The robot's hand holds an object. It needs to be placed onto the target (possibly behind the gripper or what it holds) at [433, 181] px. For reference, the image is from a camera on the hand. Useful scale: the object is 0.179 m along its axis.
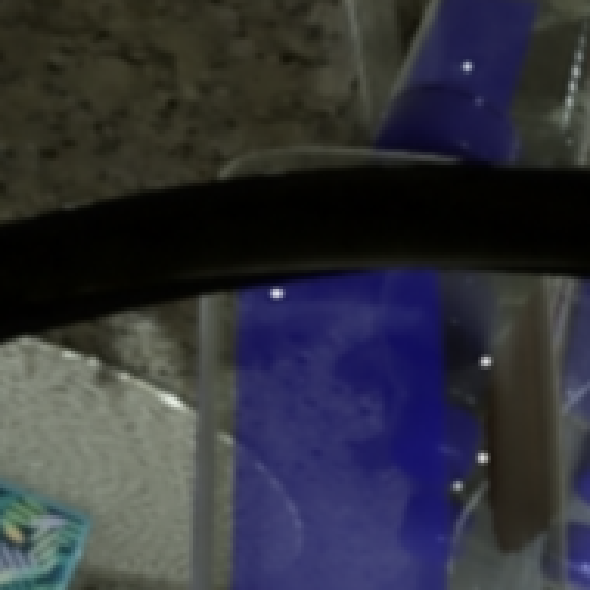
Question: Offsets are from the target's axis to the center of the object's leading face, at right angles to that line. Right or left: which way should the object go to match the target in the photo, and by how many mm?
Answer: Right, 10.6 mm
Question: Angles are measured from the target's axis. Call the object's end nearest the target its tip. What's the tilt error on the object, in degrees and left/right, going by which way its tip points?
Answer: 17° left
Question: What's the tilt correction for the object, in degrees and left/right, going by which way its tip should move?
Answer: 17° right
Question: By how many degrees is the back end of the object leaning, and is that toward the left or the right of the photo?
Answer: 17°, toward the right.
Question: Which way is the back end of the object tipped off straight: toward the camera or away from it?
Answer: The back end is tipped away from the camera.
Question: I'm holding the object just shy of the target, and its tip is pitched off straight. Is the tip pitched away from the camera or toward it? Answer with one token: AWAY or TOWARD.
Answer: TOWARD
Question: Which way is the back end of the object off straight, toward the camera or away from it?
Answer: Away from the camera, by 6°.
